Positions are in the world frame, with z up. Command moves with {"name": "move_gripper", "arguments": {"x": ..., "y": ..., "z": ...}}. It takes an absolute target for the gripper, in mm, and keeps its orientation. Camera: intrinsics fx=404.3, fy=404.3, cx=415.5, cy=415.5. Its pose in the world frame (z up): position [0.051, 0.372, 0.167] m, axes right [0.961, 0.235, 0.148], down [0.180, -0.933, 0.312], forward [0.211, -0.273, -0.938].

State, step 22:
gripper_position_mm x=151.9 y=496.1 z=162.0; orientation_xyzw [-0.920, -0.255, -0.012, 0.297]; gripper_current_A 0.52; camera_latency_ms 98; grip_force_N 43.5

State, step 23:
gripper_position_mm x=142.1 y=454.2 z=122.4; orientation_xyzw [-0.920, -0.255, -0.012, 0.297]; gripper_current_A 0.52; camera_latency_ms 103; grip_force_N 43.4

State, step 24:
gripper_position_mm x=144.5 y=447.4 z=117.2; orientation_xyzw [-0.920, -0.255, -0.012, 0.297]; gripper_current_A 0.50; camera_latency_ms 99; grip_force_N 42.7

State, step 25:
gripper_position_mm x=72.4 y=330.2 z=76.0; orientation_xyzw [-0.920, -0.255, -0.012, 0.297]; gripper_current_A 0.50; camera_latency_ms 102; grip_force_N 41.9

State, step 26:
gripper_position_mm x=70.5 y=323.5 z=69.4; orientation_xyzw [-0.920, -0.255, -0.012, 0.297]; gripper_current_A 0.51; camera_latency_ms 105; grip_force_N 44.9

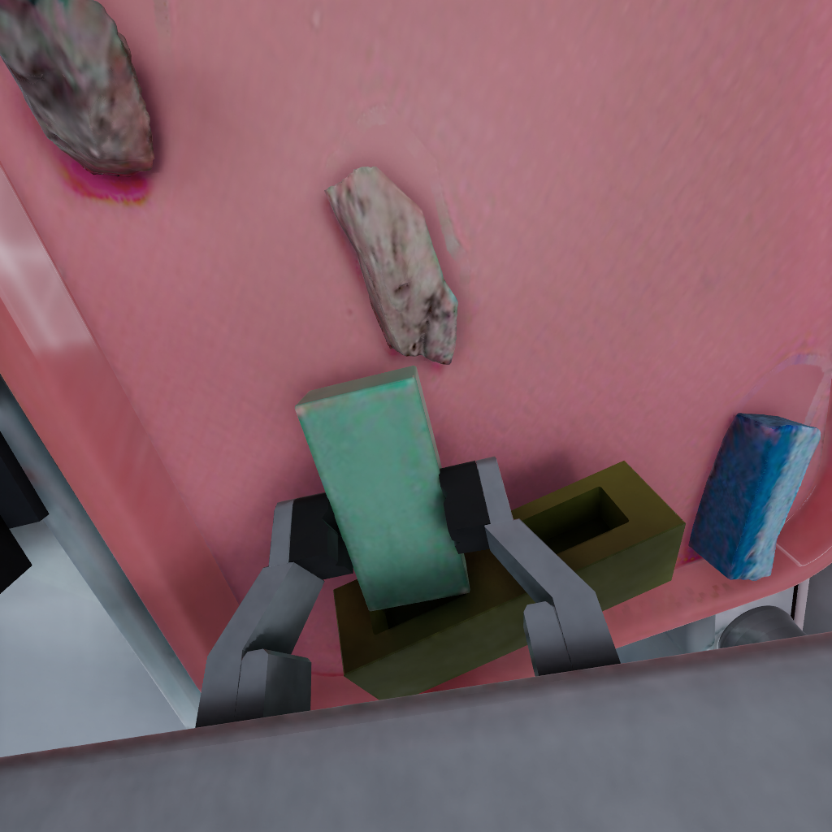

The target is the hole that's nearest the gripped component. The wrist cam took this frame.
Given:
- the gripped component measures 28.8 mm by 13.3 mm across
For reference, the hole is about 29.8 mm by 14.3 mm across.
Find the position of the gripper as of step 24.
x=144.5 y=447.4 z=117.2
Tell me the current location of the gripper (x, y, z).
x=70.5 y=323.5 z=69.4
